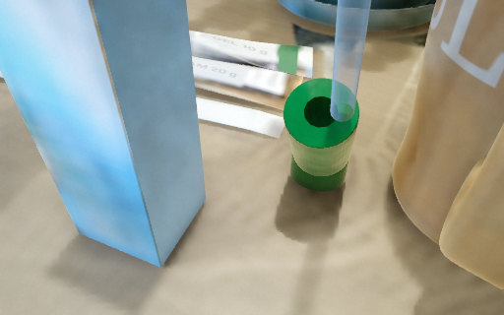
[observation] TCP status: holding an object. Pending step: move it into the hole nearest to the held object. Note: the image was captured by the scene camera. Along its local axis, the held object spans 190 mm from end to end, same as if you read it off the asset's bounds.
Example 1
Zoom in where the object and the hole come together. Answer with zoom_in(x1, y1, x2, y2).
zoom_in(260, 30, 400, 170)
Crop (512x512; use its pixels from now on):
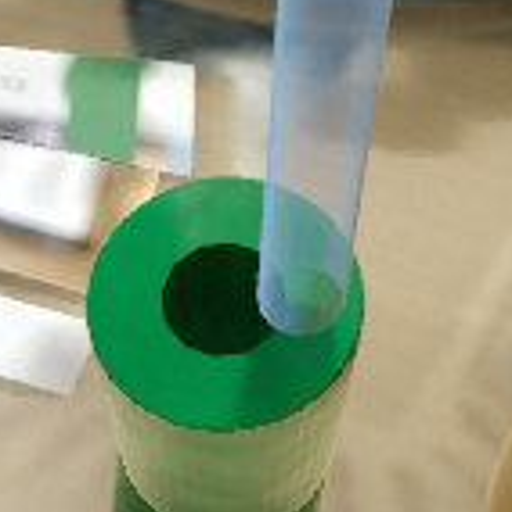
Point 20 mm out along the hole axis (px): [221, 208]

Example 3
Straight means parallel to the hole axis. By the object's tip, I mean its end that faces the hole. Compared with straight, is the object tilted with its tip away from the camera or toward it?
It's tilted with its tip toward the camera.

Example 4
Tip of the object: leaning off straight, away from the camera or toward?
Toward
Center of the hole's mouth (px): [223, 298]

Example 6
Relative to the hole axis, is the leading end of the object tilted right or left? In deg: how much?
Left, 1.0°
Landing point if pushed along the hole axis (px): [299, 316]
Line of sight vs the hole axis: 22.0°
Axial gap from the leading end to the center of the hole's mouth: 3.9 mm

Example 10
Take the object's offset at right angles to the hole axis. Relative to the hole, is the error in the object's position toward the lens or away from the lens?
Toward the lens

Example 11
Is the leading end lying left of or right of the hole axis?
Right

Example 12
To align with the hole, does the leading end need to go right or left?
Left
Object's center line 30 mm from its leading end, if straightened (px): [317, 147]
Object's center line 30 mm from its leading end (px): [327, 65]
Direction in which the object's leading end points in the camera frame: [0.12, 0.49, 0.86]
